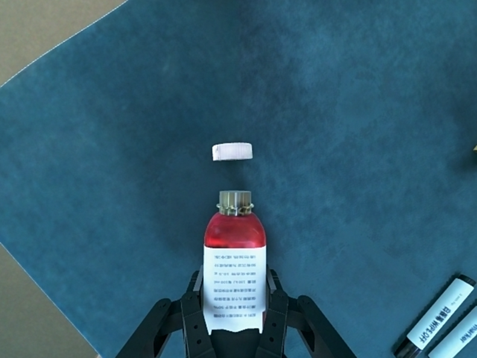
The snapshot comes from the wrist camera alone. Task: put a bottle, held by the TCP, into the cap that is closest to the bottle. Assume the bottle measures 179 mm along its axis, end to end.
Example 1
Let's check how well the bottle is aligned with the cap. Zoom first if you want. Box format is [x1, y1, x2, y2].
[170, 120, 340, 290]
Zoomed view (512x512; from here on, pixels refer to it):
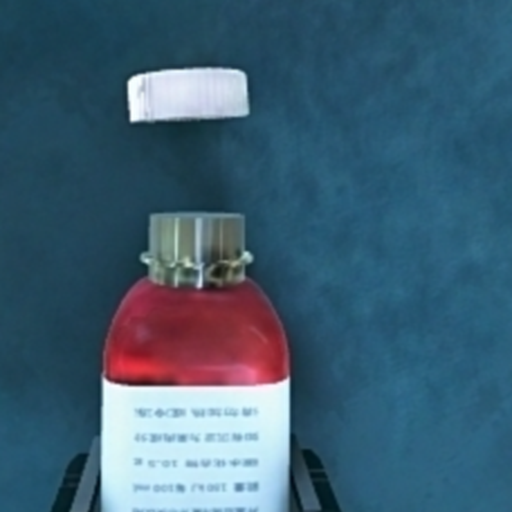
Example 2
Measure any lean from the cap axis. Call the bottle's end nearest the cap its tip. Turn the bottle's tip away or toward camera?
toward
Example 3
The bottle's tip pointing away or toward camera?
away
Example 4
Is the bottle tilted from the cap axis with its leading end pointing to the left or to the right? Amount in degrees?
4 deg right
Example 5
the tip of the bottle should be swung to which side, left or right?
left
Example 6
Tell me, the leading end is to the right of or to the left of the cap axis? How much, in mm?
0.5 mm right
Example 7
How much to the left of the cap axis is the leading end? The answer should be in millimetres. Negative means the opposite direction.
-0.5
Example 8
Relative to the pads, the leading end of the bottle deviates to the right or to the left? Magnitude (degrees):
0 deg
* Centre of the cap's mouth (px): (189, 118)
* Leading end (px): (197, 215)
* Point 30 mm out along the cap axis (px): (195, 205)
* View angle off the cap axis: 88 deg
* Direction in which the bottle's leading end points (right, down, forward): [0.01, -1.00, 0.02]
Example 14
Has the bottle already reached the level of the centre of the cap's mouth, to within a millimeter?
No
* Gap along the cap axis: 33.6 mm
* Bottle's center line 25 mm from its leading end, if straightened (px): (201, 284)
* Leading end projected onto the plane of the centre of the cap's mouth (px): (191, 118)
